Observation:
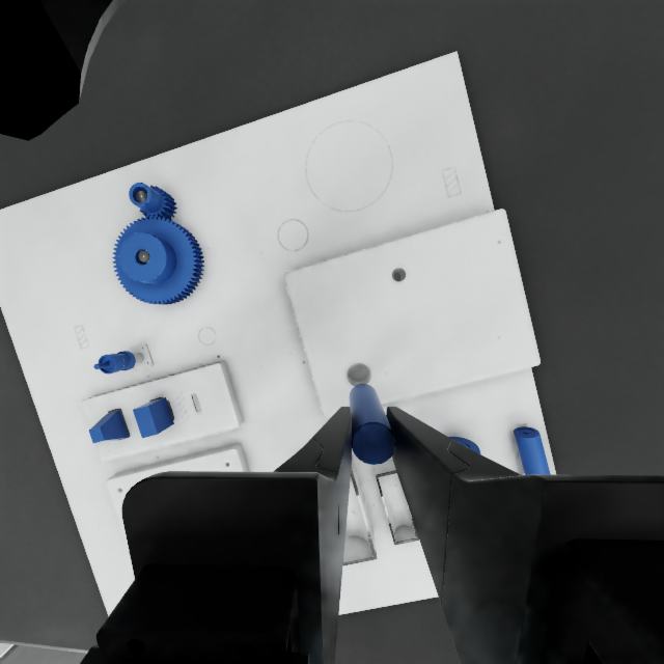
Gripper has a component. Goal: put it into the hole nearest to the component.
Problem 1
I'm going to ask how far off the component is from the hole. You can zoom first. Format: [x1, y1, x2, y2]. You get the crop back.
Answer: [300, 330, 440, 470]
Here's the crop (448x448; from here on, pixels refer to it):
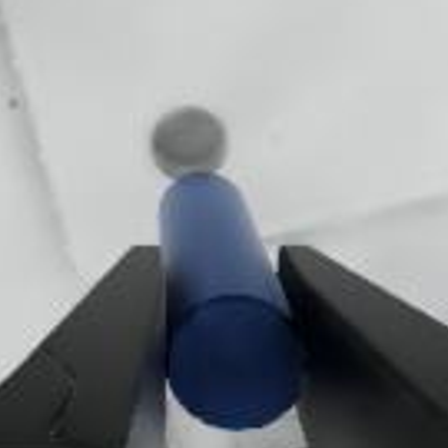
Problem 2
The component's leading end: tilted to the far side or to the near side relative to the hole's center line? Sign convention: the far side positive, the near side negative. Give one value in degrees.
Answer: 0
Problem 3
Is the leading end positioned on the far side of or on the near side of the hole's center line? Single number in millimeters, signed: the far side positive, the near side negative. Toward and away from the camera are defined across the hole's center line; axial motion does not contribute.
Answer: +5
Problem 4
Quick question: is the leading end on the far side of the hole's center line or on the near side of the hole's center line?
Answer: far side
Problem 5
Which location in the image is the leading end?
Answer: (202, 215)
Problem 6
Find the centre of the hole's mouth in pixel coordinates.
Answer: (189, 145)
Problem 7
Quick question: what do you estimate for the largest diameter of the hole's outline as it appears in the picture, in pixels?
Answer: 78
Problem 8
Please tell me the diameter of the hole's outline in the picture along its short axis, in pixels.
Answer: 76
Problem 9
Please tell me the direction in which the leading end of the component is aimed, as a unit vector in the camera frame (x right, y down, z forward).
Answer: [0.05, -0.06, 1.00]
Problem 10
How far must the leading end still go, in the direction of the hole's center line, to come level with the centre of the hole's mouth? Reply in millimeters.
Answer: Hard to tell when looking along the axis: roughly 18 to 36 mm. A look from the side would help.
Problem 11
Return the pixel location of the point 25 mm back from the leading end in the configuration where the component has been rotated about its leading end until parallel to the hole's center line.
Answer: (215, 274)
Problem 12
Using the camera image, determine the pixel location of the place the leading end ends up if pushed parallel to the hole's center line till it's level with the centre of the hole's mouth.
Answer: (192, 167)
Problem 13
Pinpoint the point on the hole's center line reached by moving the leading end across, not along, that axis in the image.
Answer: (198, 188)
